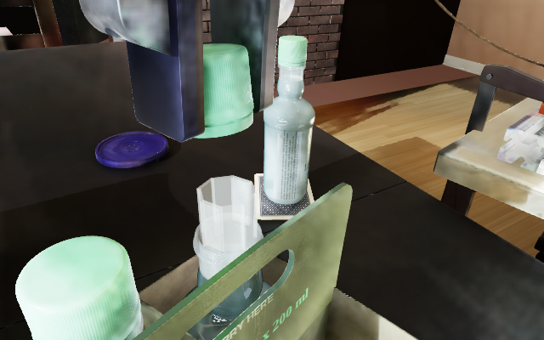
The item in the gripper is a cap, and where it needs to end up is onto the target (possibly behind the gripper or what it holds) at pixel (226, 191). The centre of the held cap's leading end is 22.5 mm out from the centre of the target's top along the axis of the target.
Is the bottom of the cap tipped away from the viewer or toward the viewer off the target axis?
Toward

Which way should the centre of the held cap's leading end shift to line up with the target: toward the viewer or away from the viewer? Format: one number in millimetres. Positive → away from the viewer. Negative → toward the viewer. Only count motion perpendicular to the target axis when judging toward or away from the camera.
-4.6

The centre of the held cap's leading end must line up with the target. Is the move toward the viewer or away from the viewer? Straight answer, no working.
Toward

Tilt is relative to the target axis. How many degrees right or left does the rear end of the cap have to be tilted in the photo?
4° right.

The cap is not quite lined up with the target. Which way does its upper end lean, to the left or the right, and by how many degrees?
To the left, 4°

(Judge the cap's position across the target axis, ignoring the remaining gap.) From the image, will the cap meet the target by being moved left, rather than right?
No
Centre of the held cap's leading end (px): [214, 123]
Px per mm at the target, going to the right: 3.0
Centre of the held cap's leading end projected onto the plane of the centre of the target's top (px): [217, 184]
